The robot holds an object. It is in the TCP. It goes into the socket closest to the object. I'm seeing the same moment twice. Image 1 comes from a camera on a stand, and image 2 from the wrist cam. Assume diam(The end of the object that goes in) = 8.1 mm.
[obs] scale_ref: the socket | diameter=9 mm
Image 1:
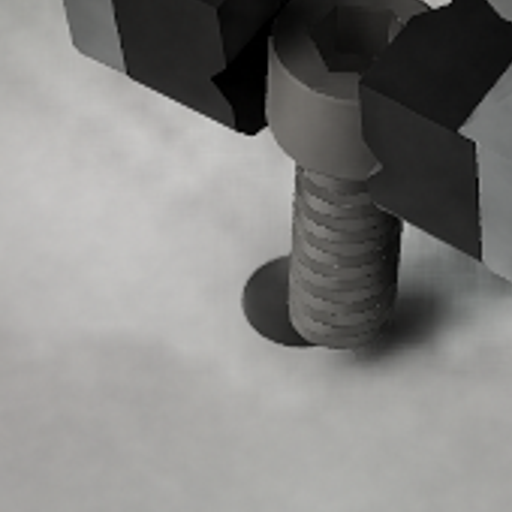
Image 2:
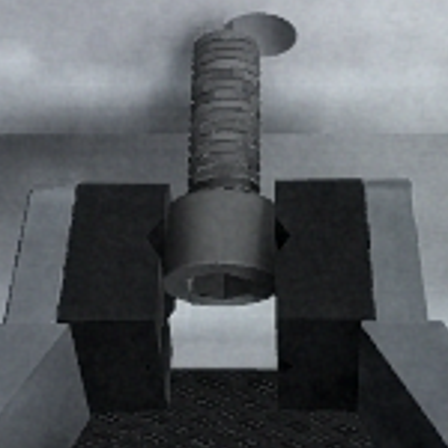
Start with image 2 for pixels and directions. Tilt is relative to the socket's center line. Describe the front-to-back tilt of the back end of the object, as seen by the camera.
Leaning away from the camera

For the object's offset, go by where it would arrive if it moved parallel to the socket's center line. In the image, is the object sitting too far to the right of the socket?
No

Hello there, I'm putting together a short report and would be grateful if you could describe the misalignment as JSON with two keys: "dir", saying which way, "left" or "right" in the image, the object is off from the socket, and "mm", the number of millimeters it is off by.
{"dir": "left", "mm": 4}
